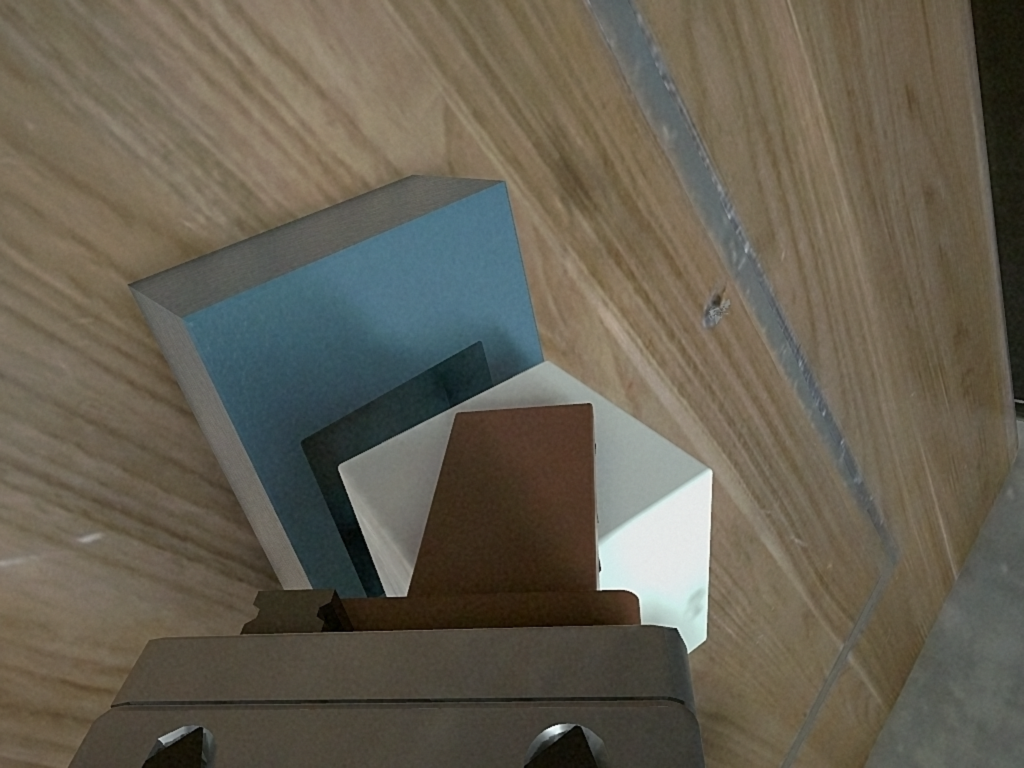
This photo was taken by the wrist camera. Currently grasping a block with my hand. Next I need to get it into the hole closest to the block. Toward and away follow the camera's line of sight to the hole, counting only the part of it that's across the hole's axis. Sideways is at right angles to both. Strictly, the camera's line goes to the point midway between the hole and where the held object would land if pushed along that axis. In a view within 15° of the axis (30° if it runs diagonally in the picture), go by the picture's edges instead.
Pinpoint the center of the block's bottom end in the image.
(469, 492)

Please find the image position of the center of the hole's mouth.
(425, 470)

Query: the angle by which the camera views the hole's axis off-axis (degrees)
40°

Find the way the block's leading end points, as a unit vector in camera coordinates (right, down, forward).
[-0.55, -0.42, 0.72]

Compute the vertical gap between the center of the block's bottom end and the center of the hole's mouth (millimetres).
30 mm

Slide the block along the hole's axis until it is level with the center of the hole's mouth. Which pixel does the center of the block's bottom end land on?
(404, 452)

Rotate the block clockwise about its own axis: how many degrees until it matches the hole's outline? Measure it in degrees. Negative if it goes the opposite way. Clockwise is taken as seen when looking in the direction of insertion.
0

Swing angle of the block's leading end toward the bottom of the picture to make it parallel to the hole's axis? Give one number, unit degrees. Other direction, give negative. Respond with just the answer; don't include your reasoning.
11

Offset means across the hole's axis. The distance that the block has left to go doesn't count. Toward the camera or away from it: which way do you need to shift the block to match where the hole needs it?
Away

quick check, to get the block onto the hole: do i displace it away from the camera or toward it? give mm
away from the camera, 10 mm

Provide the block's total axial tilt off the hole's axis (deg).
11°
